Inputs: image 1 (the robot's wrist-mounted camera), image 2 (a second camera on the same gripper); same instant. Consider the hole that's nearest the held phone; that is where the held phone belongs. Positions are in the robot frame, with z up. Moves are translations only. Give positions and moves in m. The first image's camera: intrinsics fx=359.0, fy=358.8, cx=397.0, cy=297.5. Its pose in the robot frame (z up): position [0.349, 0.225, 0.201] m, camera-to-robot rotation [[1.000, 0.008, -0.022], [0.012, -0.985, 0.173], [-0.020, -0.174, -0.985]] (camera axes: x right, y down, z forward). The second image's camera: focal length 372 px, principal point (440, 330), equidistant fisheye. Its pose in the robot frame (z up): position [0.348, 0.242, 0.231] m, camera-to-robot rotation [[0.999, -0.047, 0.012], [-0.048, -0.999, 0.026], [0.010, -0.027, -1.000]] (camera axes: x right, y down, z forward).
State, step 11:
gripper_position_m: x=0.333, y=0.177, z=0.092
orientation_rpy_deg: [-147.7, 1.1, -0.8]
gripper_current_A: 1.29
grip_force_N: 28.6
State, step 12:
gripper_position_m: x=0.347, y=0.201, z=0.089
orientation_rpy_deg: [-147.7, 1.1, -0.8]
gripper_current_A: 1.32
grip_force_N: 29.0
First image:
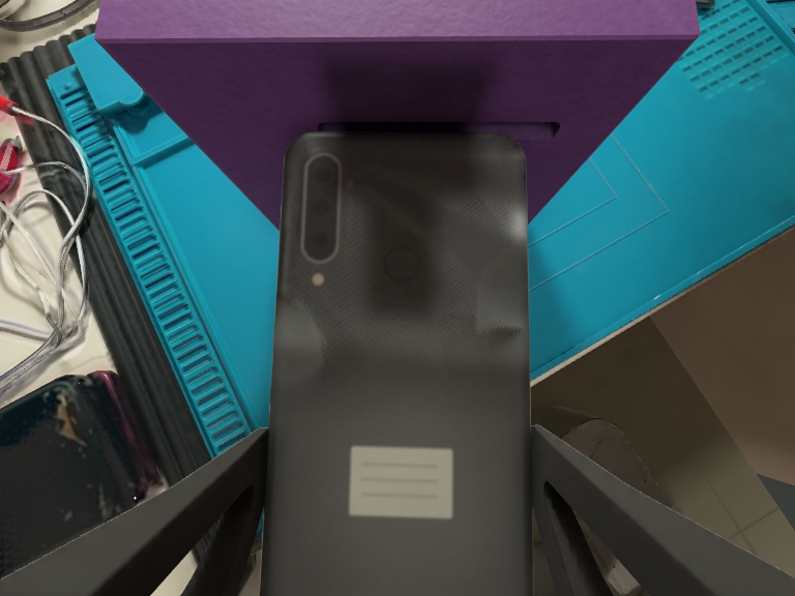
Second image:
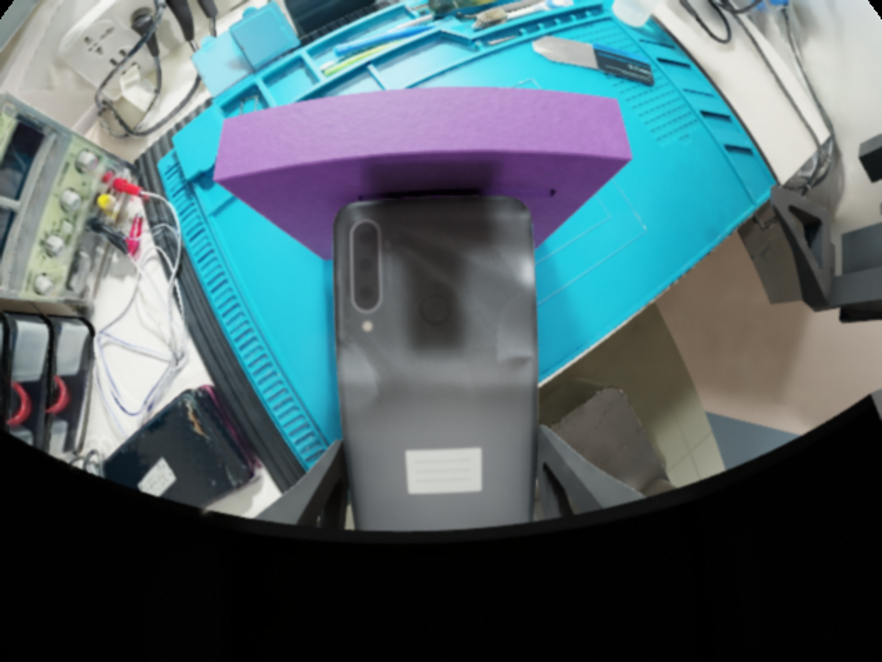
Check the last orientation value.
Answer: [-147.7, 1.1, -0.8]
